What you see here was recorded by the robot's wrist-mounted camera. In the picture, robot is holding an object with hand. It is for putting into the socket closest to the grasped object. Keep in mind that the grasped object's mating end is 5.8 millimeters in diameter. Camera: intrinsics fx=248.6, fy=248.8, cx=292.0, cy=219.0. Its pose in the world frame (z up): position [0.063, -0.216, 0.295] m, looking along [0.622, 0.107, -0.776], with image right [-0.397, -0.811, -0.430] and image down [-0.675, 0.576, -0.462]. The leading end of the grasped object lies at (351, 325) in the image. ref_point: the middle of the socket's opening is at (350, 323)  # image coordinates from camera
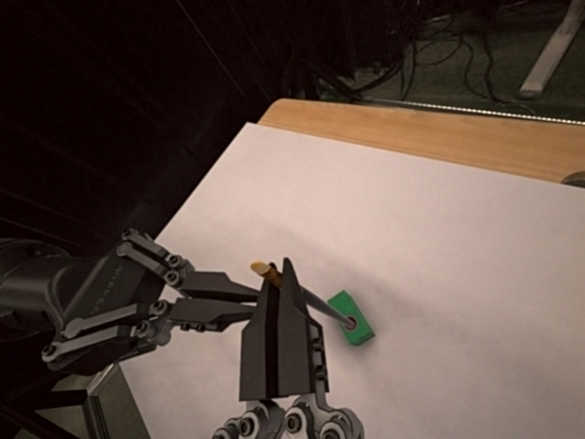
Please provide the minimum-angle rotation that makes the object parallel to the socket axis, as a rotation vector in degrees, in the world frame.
[1, -3, 0]
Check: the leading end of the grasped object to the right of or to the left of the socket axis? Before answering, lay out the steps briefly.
Leading end at (351, 325), socket at (350, 323)
Gap along the axis ≈ 23.7 mm
Pushed straight in, it lands at (357, 328)
Its miss has a component of 7.2 px right
Scale that way ≈ 1.02 px/mm
Offset = 7.2 / 1.02 = 7.1 mm
So: Right
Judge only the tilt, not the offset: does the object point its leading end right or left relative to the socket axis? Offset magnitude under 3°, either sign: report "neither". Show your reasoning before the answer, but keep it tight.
Leading end at (351, 325)
50 mm back along its center line: (332, 313)
If it were straight, that would be at (335, 316)
The difference has a component of 2.5 px left
At about 1.31 px/mm, that's 2.5 / 1.31 = 1.9 mm
Its tail end leans asin(1.9 / 50) = 2° that way, so its leading end points right
So: neither
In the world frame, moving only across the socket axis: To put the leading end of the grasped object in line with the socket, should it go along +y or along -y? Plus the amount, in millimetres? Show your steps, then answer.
Move right ≈ -7.0 mm, along [-0.44, -0.90, 0.00]
Move toward the bottom of the picture ≈ -5.1 mm, along [-0.90, 0.44, 0.00]
y: -7.0 × -0.9 + -5.1 × 0.44 = 4.1 mm
So: +y, 4.1 mm
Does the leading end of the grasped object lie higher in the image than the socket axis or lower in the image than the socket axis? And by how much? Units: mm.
Lower, 5.1 mm
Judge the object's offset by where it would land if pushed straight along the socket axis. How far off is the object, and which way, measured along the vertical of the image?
5.1 mm toward the bottom
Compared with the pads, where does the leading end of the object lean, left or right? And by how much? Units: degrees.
Right, 1°
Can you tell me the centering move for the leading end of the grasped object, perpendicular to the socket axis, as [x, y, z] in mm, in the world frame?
[7.6, 4.0, 0.0]
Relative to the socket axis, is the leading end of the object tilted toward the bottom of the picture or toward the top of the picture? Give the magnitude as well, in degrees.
Down, 3°
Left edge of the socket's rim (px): (344, 323)
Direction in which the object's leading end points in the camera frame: [0.46, 0.49, 0.74]
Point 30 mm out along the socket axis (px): (341, 318)
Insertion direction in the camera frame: [0.43, 0.46, 0.78]
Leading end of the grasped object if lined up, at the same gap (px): (343, 319)
